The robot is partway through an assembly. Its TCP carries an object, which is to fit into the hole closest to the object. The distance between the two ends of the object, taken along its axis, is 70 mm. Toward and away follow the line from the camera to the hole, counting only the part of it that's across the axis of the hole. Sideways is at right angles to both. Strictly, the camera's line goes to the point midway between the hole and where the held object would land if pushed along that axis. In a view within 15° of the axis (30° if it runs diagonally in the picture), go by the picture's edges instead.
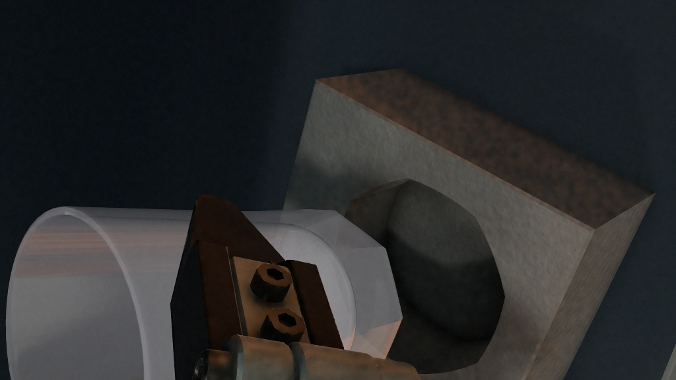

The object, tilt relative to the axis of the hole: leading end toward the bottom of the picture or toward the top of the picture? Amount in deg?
10 degrees down
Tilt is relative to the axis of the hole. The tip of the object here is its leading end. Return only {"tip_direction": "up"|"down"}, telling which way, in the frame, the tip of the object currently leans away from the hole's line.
{"tip_direction": "down"}
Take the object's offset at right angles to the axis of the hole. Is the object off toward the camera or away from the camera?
away from the camera
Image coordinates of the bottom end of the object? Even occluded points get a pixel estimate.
(338, 298)
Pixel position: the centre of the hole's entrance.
(411, 278)
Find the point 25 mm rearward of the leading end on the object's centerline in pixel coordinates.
(259, 314)
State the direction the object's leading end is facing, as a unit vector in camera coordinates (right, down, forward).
[0.68, -0.03, 0.73]
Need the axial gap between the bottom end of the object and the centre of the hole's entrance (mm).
3.1
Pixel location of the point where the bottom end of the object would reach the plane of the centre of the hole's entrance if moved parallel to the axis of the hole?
(346, 295)
